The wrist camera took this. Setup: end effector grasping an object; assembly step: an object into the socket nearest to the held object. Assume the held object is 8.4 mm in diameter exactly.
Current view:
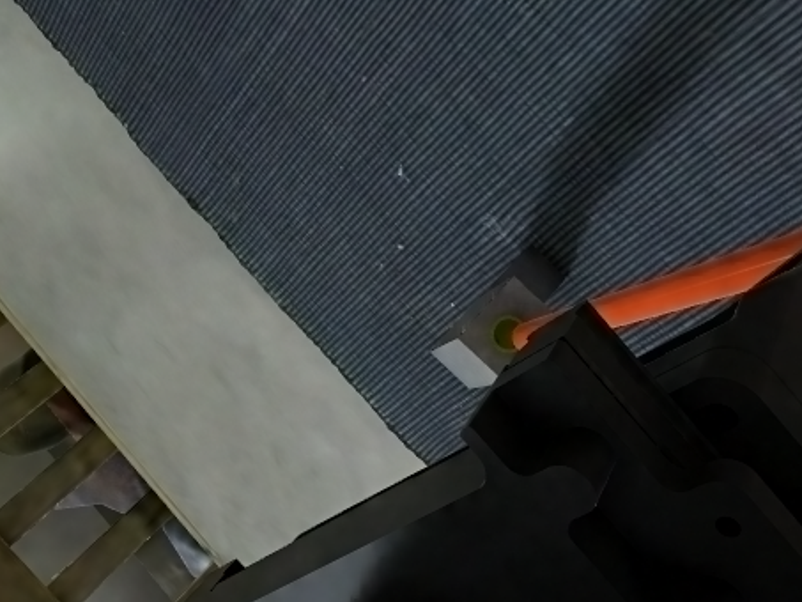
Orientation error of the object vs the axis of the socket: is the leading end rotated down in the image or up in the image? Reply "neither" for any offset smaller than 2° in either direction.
down
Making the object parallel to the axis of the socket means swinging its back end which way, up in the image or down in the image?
down
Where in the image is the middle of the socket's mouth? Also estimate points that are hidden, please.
(508, 334)
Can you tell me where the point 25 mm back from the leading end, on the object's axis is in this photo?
(564, 325)
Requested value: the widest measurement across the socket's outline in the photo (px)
31 px
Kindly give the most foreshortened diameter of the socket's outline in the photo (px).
29 px
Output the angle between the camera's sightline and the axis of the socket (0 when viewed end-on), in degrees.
12.4°
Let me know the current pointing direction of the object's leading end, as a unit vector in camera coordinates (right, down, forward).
[-0.45, 0.29, 0.84]
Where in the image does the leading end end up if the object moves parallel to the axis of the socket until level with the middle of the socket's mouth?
(522, 338)
